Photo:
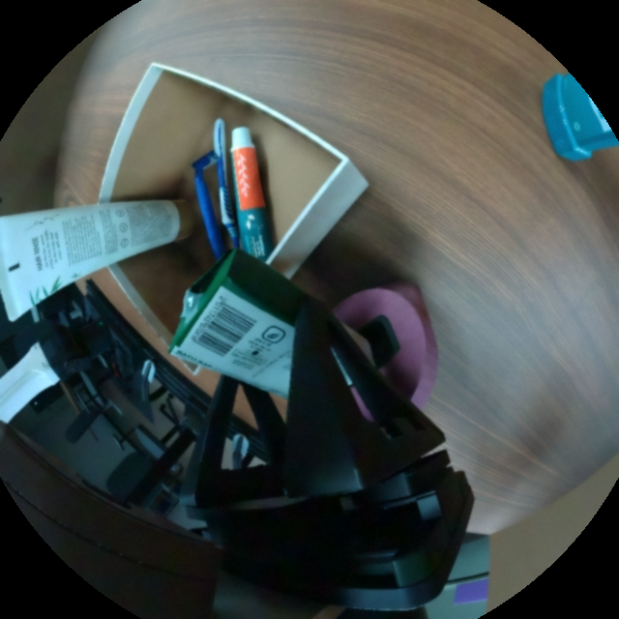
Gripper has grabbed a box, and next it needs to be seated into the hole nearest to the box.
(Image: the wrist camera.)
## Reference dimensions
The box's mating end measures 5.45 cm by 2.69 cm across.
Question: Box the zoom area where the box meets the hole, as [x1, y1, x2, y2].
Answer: [80, 220, 430, 570]
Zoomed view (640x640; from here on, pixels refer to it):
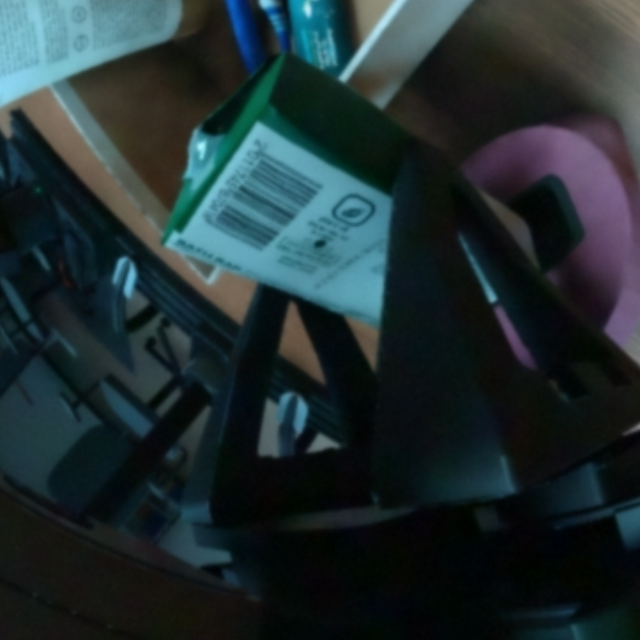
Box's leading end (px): (465,283)
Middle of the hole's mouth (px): (494,256)
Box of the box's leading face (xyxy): [406, 221, 541, 339]
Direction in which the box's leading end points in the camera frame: [0.71, 0.48, 0.51]
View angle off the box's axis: 46 degrees
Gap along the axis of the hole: 7 mm
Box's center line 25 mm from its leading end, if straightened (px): (404,260)
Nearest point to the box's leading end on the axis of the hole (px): (480,250)
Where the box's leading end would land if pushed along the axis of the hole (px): (479,288)

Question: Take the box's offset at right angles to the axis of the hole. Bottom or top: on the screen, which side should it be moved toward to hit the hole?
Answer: top

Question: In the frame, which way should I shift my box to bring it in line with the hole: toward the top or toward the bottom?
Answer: top

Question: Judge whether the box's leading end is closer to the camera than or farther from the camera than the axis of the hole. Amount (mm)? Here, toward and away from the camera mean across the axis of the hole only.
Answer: 1 mm farther

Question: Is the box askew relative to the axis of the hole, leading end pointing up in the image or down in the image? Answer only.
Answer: Down

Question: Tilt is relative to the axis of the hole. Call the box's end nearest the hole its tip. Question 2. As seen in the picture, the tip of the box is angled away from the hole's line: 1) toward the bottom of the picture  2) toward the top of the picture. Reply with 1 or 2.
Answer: 1

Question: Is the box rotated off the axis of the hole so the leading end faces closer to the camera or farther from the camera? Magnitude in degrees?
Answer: 1 degree farther
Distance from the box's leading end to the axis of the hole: 12 mm
